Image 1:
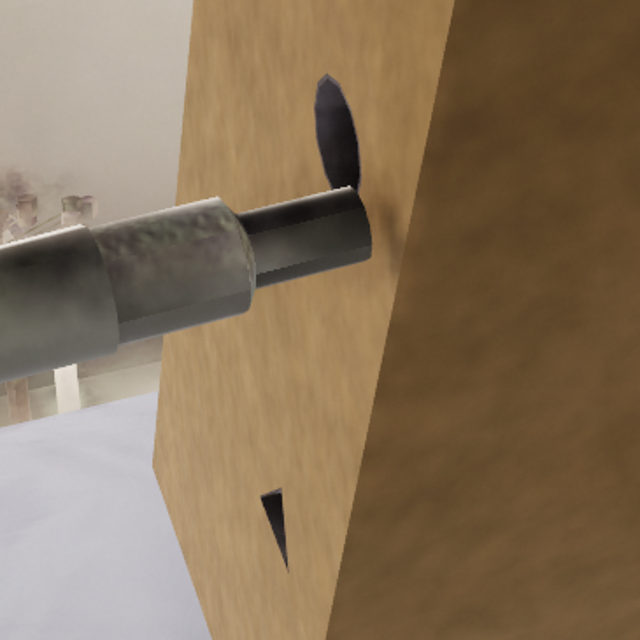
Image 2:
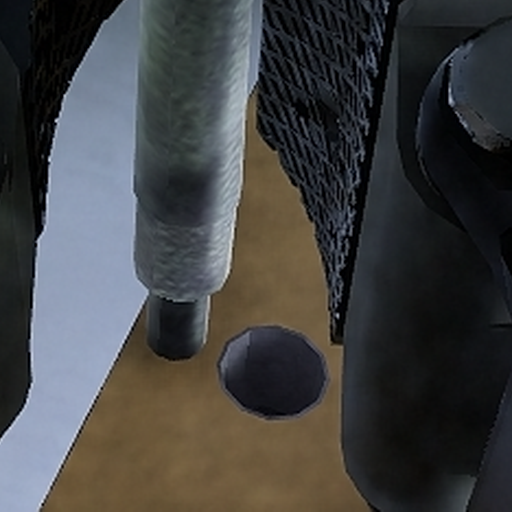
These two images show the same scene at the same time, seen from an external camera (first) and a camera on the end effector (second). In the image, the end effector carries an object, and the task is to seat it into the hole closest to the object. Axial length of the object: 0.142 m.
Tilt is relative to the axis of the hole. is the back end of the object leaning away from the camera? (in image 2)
yes
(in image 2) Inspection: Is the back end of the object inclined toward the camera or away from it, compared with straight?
The back end is inclined 3° away from the camera.
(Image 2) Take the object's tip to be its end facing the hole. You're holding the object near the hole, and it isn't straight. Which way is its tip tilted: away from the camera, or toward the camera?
toward
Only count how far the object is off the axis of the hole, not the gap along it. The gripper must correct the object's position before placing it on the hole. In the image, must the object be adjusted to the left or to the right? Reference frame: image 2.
To the right
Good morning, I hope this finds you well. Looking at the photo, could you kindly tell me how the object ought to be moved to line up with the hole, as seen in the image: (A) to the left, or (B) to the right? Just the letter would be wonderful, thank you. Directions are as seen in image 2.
B
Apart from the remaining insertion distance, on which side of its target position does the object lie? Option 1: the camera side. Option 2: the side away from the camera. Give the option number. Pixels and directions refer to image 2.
2
